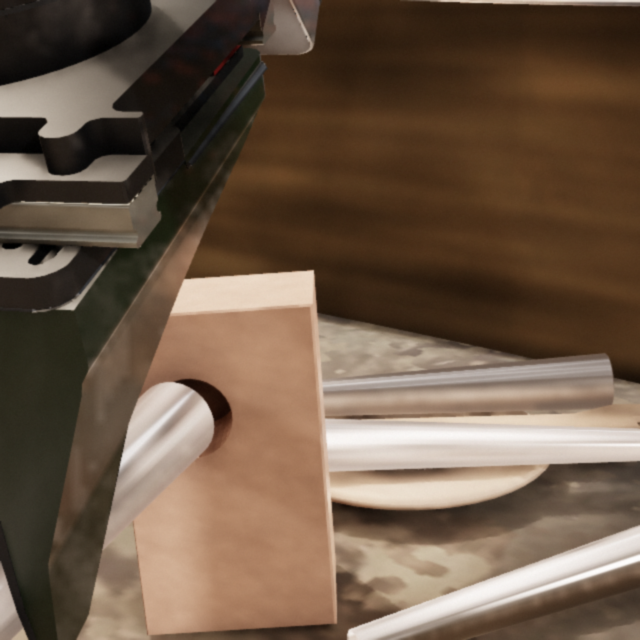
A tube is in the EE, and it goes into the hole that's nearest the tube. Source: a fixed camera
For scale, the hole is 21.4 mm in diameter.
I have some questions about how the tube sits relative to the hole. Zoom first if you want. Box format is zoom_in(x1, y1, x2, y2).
zoom_in(100, 280, 310, 490)
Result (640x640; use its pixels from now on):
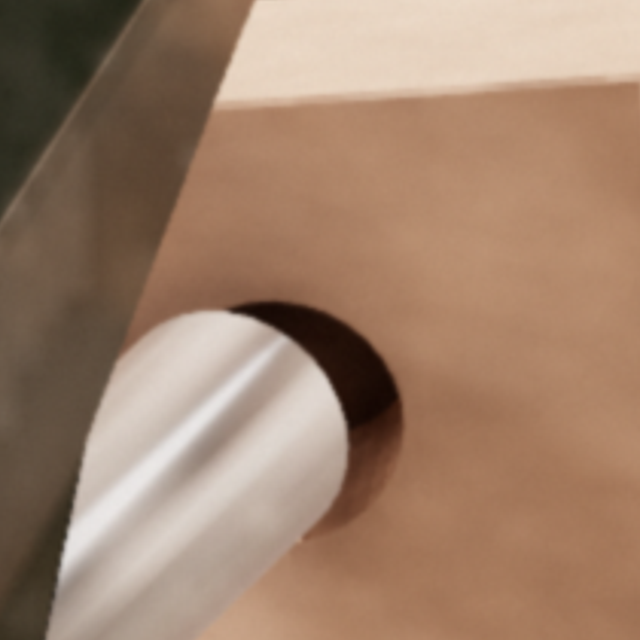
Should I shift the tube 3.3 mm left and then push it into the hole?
No. That move goes the wrong way. Swing the tube's back end 14° right and 7° toward the camera, pivoting on its leading end. Move the tube 3.3 mm right. Then guide it straight in.
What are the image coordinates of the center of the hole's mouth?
(275, 423)
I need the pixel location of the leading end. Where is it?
(230, 428)
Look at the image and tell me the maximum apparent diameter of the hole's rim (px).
258 px
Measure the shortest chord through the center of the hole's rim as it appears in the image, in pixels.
238 px
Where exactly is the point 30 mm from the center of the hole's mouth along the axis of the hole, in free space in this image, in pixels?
(229, 566)
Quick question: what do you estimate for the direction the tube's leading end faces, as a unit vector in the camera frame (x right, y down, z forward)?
[0.27, -0.30, 0.92]
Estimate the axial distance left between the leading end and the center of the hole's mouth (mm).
5.2 mm
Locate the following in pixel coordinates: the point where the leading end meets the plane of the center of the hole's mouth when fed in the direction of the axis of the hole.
(238, 406)
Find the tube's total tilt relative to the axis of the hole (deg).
16°
